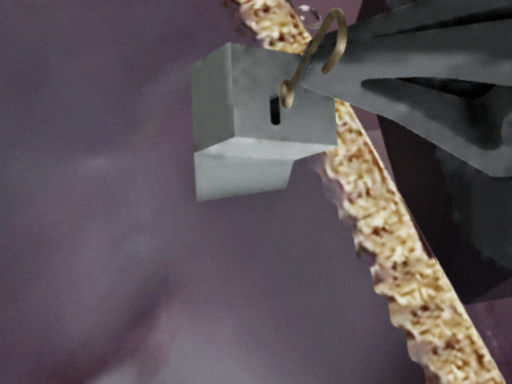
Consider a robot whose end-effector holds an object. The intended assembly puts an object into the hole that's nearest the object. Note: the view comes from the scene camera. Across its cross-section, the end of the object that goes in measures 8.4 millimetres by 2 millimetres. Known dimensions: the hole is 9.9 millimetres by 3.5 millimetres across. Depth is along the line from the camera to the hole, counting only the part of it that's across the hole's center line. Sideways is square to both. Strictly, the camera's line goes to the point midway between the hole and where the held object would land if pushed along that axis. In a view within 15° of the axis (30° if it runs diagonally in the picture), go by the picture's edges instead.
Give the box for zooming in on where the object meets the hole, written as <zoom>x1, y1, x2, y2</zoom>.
<zoom>210, 0, 370, 160</zoom>
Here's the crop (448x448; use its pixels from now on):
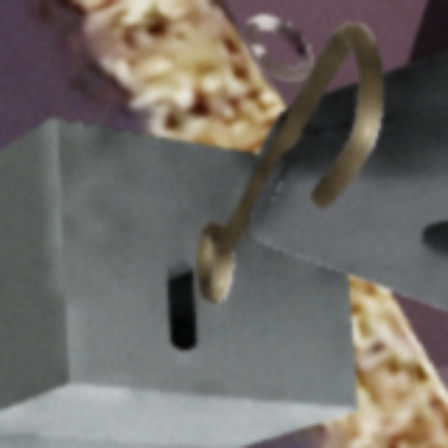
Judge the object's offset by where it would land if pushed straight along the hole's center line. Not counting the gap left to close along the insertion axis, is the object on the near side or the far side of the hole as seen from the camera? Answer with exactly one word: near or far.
near
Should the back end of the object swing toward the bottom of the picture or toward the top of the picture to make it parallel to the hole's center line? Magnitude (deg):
16 degrees down
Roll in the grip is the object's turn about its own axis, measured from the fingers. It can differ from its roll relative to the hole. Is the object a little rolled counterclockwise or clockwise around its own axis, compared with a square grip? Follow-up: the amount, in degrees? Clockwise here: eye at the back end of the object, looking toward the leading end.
1 degree clockwise
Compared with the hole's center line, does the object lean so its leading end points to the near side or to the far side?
Far side
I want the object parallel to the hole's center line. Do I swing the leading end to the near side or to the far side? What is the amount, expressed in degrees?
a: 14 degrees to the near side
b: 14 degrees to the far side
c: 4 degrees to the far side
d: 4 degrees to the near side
a
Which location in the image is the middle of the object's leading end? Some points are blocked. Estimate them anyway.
(203, 279)
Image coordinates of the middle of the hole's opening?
(181, 305)
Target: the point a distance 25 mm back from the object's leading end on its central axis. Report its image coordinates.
(275, 166)
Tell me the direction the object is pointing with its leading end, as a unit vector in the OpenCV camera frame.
[-0.23, 0.29, 0.93]
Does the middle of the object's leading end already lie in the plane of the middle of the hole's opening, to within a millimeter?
No
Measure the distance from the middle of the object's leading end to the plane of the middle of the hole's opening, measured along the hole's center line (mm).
7
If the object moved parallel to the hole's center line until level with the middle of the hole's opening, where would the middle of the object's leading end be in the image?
(167, 295)
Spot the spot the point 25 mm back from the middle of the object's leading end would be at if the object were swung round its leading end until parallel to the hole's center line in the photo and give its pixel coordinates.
(357, 211)
